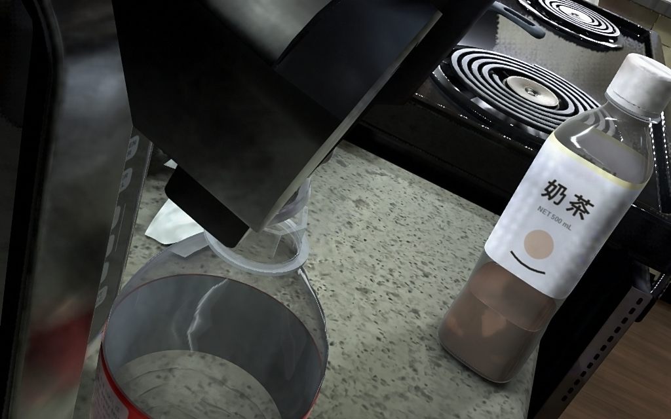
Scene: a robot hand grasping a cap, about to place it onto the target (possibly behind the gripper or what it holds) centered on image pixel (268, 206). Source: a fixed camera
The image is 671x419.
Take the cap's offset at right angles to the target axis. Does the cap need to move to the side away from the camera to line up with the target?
Yes
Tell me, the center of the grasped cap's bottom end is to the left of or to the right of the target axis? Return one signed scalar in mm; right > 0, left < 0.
-4.6
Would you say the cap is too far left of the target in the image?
Yes
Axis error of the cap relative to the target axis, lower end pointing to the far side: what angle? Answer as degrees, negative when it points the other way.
10.7
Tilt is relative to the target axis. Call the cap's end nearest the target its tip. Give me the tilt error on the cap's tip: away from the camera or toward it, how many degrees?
Away from the camera, 10.7°
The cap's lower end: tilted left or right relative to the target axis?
Right
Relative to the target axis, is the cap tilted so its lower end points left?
No
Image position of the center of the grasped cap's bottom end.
(254, 190)
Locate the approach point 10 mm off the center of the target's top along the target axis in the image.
(279, 175)
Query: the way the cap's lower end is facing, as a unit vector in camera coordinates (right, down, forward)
[-0.03, 0.73, 0.68]
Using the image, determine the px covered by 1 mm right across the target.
3.8
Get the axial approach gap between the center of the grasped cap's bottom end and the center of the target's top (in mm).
5.9 mm
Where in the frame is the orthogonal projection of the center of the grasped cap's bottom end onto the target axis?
(274, 188)
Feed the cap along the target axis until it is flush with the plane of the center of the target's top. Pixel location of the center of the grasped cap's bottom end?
(248, 209)
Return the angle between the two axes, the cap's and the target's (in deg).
19.2°
